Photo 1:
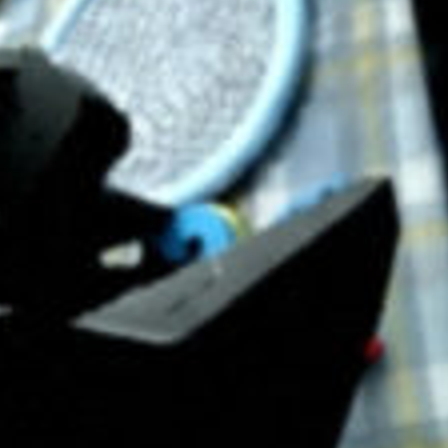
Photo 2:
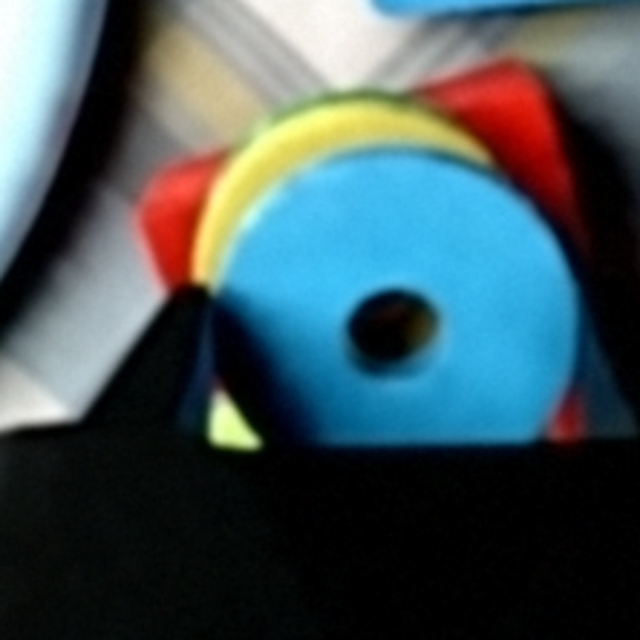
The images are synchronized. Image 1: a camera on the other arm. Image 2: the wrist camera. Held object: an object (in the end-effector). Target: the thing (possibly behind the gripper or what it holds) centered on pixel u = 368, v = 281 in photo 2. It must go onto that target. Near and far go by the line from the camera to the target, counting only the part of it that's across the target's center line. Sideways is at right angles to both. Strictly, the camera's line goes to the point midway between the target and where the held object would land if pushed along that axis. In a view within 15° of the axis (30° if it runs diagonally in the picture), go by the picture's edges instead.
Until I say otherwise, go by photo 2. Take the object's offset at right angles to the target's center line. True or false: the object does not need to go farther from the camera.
True

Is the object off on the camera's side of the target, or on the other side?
the other side

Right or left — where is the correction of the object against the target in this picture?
Left

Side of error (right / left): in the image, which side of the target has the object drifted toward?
Right
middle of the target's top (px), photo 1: [206, 245]
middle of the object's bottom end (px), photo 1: [202, 250]
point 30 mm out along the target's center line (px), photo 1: [176, 229]
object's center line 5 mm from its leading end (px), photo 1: [197, 247]
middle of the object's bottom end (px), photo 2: [394, 314]
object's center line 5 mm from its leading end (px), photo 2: [395, 328]
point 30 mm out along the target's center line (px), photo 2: [373, 364]
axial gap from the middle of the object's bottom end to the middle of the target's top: 5.5 mm
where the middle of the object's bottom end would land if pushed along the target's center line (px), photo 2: [392, 300]
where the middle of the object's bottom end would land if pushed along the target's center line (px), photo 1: [207, 252]

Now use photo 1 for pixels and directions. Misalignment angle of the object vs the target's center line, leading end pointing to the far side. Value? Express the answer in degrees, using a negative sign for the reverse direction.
-1
